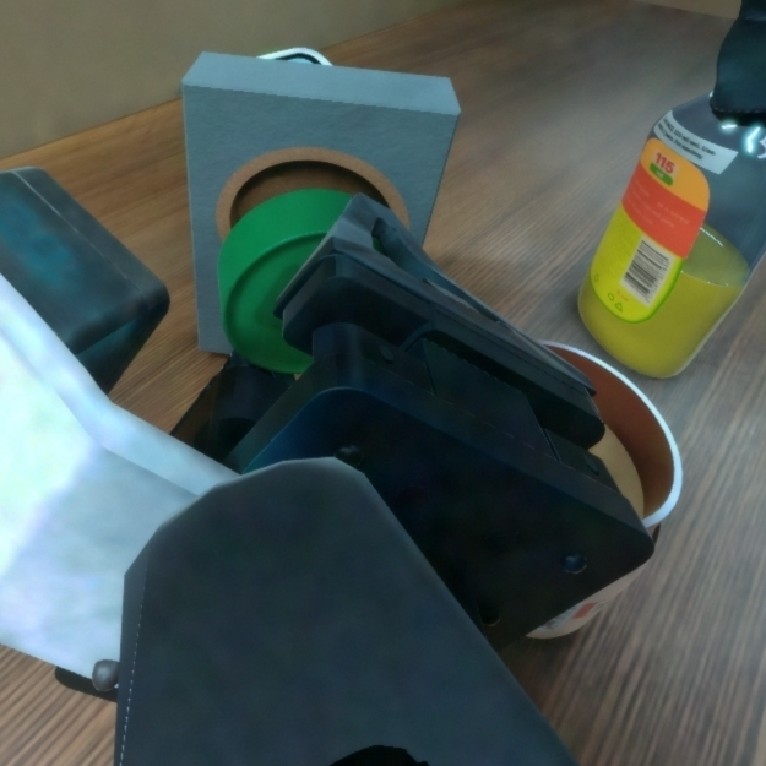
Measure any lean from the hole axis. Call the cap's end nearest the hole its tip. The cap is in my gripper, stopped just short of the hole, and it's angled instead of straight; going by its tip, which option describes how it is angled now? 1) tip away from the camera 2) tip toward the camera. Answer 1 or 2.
1

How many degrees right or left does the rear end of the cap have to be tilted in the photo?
16° left.
